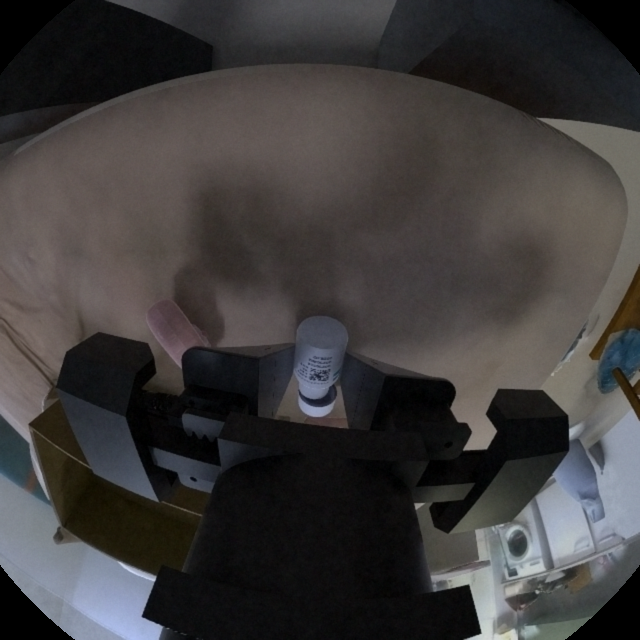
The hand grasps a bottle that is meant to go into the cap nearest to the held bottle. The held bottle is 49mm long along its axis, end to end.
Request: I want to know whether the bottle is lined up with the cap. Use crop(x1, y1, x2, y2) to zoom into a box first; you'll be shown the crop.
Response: crop(270, 330, 380, 440)
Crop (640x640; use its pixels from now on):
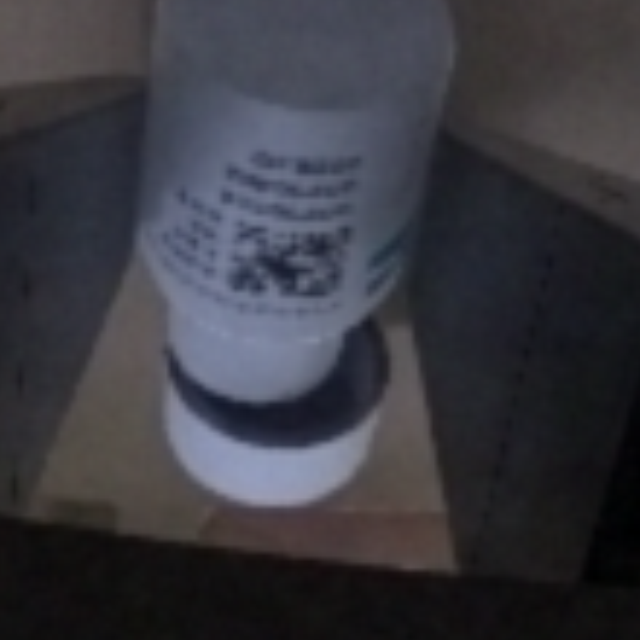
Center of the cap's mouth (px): (278, 356)
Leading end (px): (254, 331)
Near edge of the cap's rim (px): (267, 434)
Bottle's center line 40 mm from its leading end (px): (298, 71)
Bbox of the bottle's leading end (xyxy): [168, 264, 340, 402]
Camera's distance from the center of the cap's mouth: 17.8 cm
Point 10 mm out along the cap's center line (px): (287, 298)
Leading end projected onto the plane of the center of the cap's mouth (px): (254, 336)
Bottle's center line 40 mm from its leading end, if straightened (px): (290, 62)
